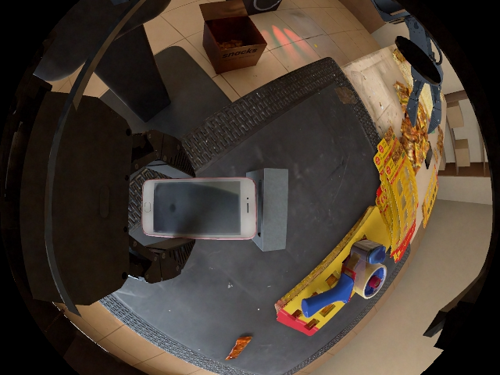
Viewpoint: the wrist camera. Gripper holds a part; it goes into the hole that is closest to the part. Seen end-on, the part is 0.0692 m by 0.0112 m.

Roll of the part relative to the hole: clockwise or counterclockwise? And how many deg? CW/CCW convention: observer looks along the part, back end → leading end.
Counterclockwise, 10 deg

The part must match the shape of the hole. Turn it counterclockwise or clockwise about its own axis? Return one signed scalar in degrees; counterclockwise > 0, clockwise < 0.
-10

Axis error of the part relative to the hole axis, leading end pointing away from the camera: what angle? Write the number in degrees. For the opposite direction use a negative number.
-12

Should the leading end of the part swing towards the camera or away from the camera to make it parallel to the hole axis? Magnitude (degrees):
Away, 12 deg

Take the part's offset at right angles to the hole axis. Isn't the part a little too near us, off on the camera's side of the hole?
Yes

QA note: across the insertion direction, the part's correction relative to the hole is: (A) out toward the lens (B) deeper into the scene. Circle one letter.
B
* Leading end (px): (256, 208)
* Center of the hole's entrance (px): (259, 208)
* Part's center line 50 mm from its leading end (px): (212, 208)
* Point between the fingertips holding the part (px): (187, 208)
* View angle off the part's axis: 85 deg
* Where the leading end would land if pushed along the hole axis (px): (264, 207)
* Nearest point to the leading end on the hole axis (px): (252, 209)
